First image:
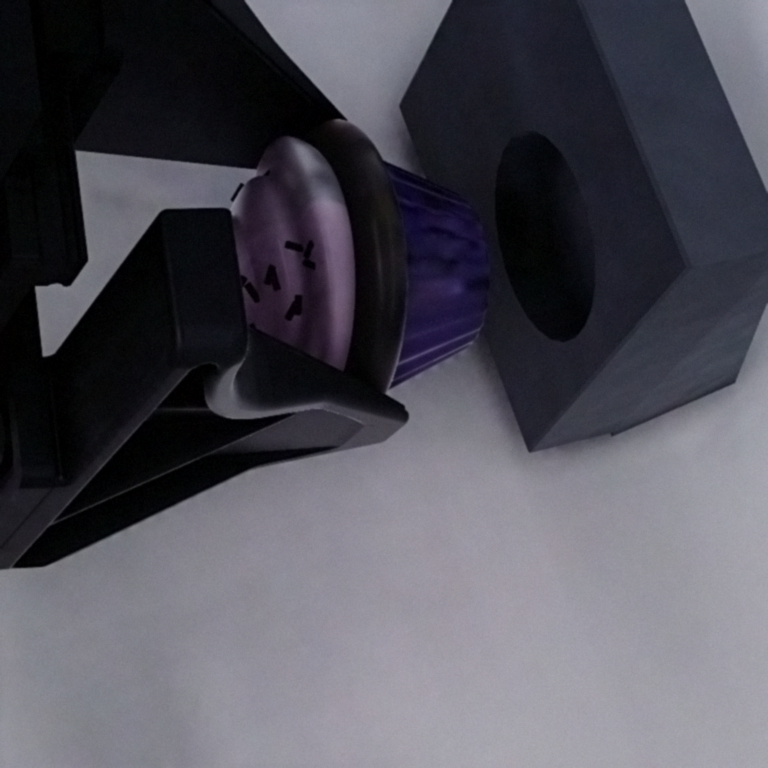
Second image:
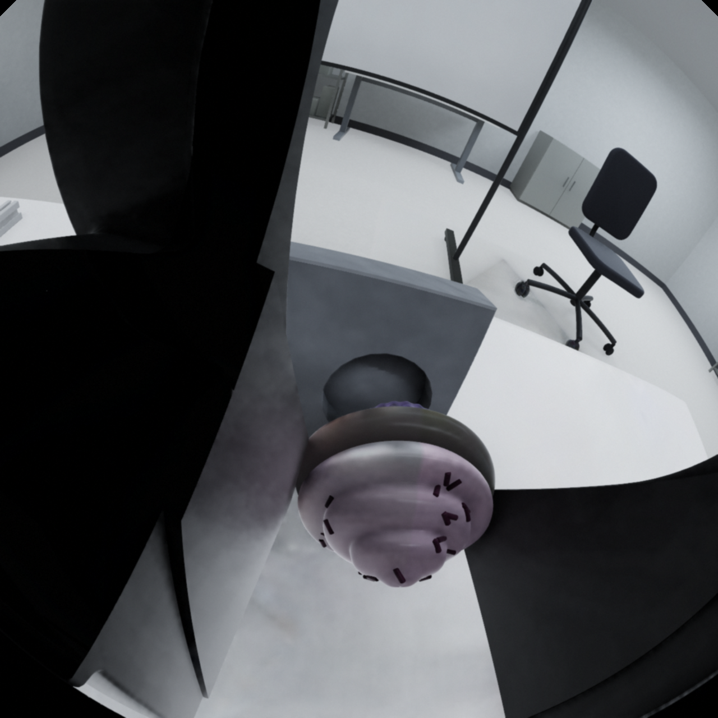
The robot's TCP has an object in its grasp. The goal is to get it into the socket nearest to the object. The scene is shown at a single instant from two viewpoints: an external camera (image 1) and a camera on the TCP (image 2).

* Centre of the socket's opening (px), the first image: (543, 236)
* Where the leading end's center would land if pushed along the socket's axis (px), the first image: (554, 252)
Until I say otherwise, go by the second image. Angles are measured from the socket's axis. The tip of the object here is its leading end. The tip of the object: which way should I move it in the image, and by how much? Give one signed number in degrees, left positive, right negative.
6°
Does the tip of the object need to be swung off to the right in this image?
No.
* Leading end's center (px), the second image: (397, 436)
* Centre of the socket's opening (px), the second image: (377, 401)
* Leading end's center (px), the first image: (461, 272)
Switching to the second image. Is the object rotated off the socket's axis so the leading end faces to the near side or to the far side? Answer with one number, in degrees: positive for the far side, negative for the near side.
7
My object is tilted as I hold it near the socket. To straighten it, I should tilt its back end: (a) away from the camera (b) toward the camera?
a
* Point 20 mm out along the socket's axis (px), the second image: (382, 439)
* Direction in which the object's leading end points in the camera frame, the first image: [0.93, -0.05, 0.36]
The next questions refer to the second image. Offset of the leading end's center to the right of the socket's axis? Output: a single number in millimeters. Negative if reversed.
4.8
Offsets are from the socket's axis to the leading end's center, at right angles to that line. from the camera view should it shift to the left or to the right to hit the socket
to the left
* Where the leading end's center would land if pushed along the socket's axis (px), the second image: (390, 399)
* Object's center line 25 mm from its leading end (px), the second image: (399, 494)
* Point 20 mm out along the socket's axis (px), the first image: (449, 256)
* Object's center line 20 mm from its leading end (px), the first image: (361, 275)
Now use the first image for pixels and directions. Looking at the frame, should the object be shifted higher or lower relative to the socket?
Higher
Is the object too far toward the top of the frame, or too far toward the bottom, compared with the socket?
Too far toward the bottom
